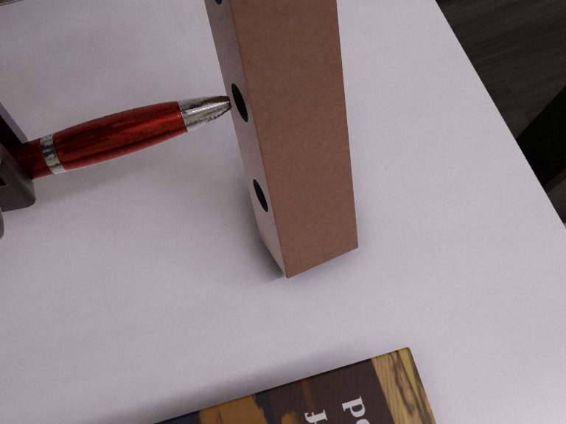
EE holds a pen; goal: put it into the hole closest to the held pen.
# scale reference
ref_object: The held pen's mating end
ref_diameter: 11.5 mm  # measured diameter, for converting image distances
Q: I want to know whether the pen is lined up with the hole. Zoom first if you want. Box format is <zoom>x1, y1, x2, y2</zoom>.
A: <zoom>70, 0, 300, 230</zoom>
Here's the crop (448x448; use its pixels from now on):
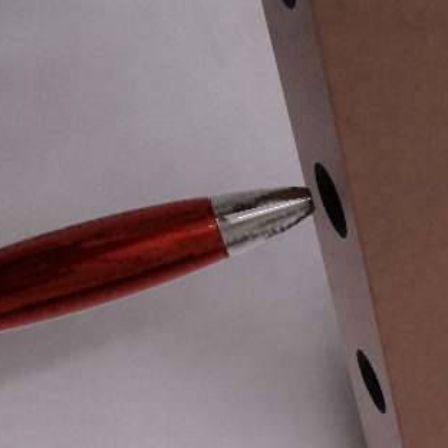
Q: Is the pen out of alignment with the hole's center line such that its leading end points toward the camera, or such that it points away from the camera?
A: Toward
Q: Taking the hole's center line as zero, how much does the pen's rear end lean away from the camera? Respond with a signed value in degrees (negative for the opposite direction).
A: 11
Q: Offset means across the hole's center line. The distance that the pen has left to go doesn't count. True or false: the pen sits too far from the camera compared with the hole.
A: False
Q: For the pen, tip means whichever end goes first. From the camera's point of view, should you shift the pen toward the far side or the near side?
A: The far side
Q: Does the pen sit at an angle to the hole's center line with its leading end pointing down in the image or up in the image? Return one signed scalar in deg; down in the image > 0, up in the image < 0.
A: 3
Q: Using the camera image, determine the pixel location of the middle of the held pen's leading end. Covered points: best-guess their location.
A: (312, 198)
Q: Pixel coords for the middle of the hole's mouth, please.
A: (330, 200)
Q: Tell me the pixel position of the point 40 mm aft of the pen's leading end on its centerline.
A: (65, 273)
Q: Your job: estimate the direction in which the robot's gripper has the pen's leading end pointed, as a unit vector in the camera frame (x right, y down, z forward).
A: [0.95, -0.30, 0.04]
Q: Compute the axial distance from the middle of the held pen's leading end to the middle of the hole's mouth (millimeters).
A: 3.1 mm
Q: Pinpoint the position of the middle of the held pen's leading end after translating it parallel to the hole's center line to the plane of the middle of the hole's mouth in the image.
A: (330, 192)
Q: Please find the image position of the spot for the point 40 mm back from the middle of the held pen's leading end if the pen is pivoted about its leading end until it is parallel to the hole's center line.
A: (66, 289)
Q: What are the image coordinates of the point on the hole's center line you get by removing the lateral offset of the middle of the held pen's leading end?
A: (312, 207)
